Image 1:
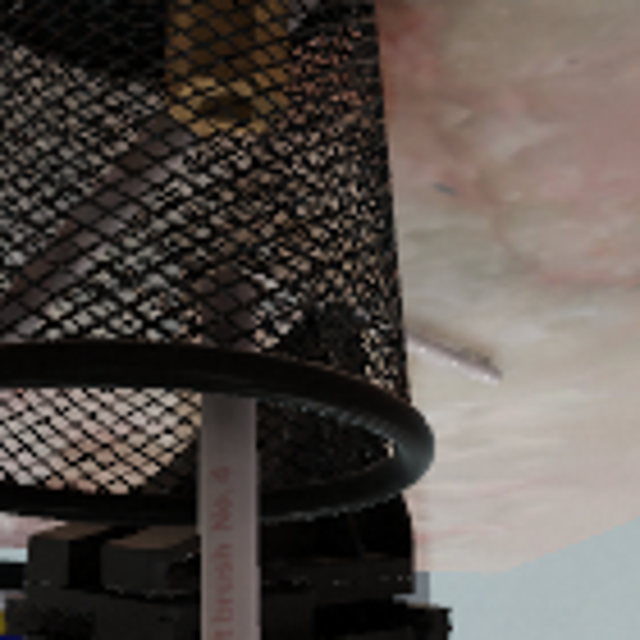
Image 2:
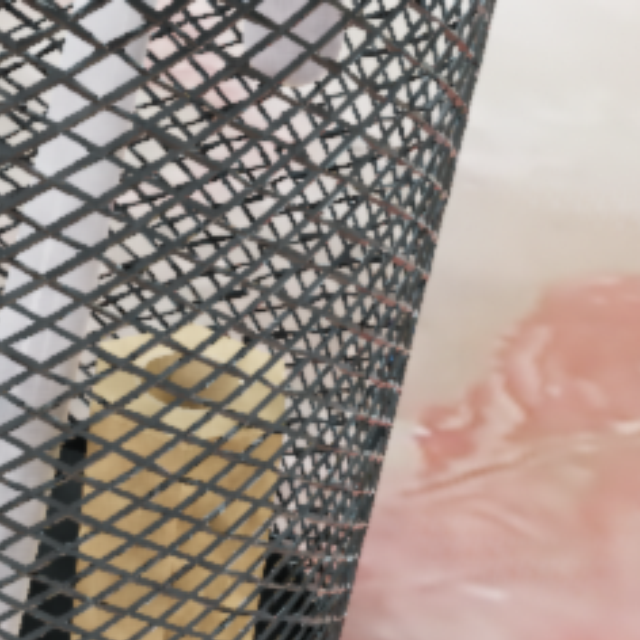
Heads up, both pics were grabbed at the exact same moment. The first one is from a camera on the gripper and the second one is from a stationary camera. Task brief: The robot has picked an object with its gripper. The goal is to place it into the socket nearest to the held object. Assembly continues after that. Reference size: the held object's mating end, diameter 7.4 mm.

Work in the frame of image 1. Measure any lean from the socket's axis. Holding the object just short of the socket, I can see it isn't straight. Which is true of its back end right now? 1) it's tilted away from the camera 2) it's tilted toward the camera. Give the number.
1

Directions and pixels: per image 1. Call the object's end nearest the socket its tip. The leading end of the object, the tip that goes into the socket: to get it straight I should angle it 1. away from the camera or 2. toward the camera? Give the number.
1

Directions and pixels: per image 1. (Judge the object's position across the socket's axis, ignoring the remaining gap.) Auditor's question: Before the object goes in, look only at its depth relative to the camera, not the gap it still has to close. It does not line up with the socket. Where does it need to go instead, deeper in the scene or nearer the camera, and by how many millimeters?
Deeper in the scene, 4.9 mm

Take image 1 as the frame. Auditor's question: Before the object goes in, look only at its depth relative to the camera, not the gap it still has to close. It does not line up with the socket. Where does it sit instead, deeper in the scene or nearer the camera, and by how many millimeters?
Nearer the camera, 4.9 mm

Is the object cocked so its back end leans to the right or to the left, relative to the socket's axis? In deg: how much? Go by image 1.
1° right

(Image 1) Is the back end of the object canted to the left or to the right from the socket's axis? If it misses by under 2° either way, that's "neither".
neither
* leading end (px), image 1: [227, 268]
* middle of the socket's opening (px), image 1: [226, 107]
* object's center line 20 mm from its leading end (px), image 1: [228, 413]
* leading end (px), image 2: [291, 82]
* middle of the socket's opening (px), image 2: [190, 380]
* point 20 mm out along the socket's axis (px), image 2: [215, 165]
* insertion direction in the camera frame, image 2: [-0.08, 0.79, 0.61]
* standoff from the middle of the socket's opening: 28.0 mm
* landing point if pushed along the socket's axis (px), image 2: [248, 392]
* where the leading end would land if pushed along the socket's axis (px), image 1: [229, 89]
